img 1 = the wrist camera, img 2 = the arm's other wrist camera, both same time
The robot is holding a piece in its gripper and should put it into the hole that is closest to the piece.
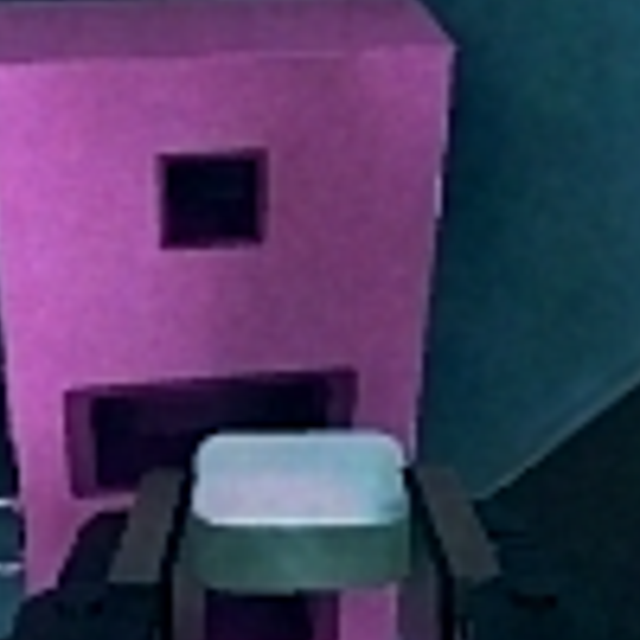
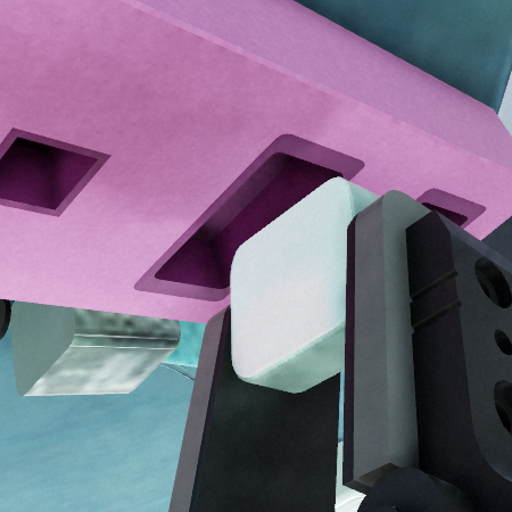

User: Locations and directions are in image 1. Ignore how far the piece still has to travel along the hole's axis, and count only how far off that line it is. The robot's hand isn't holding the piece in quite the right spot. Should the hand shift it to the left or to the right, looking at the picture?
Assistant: It should shift it to the left.

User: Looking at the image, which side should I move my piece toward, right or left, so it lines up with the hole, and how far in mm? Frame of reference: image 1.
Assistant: Left, 10 mm

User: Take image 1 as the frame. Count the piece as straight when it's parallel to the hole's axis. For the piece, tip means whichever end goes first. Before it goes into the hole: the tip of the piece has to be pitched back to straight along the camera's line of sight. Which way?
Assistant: Toward the lens

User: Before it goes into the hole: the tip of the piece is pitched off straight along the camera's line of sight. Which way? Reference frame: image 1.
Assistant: Away from the lens

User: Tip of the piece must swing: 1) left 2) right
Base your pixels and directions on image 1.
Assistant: 1

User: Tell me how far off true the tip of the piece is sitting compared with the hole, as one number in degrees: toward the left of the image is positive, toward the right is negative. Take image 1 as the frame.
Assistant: -8°

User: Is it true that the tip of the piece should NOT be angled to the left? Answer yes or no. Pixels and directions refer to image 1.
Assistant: no

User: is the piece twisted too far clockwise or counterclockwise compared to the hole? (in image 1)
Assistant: counterclockwise

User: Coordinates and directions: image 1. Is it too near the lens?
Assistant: No

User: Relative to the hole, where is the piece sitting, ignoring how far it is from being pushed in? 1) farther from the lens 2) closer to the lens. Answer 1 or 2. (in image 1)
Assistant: 1

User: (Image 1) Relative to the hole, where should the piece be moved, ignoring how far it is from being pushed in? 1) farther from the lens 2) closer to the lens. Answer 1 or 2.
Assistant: 2
